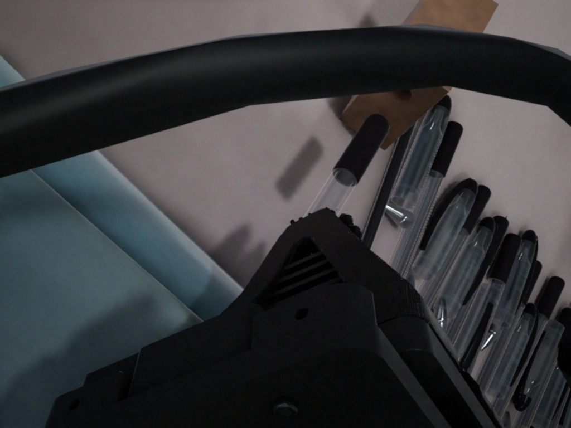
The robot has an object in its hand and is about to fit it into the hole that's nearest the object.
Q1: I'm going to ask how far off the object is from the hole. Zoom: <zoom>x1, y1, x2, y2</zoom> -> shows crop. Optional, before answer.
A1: <zoom>280, 50, 460, 230</zoom>
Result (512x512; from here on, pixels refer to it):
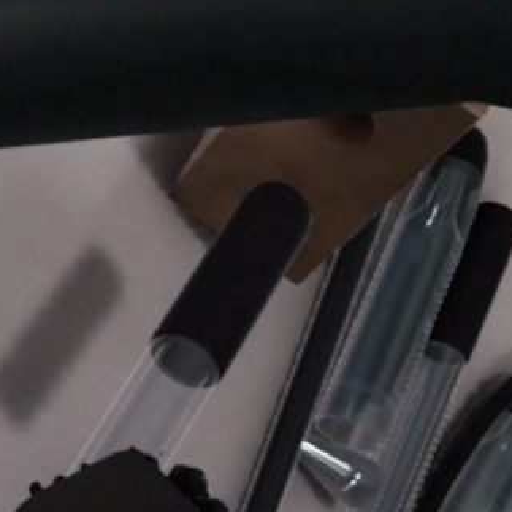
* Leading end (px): (281, 204)
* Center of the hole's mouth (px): (337, 117)
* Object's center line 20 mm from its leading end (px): (215, 312)
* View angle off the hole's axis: 54 degrees
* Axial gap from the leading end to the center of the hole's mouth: 15.9 mm
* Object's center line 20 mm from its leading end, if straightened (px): (209, 325)
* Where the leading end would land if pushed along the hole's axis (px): (336, 114)

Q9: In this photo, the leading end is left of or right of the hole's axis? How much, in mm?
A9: Left, 0.3 mm

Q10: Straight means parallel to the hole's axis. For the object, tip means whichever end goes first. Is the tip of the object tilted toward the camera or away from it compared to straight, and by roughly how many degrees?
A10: Away from the camera, 9°
